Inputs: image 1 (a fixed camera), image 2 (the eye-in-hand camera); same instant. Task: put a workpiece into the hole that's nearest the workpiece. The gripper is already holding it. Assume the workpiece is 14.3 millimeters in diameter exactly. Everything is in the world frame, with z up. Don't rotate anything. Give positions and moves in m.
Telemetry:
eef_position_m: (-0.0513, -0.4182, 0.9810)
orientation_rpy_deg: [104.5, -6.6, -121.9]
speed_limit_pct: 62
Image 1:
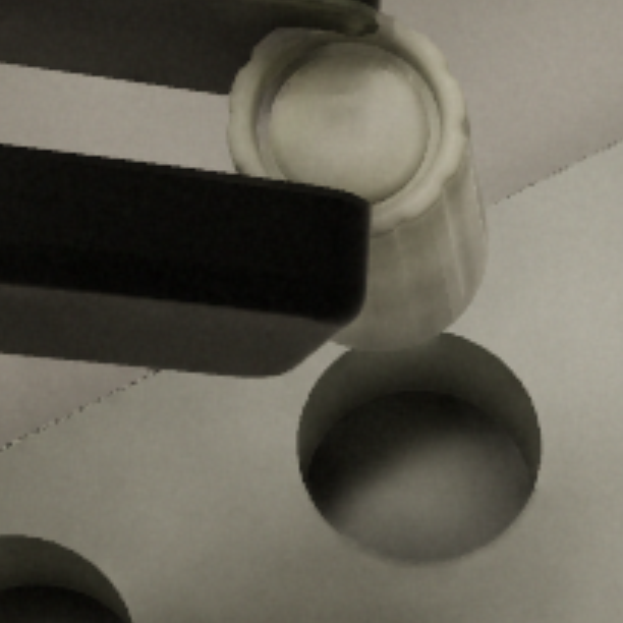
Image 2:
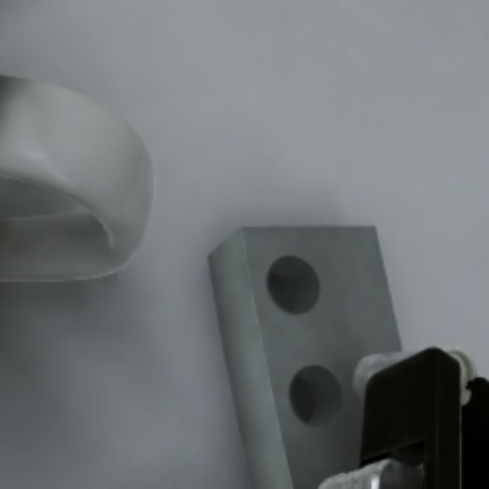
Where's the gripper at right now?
(-0.0513, -0.4182, 0.9810)
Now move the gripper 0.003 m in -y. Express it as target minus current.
(0.0000, -0.0030, 0.0000)
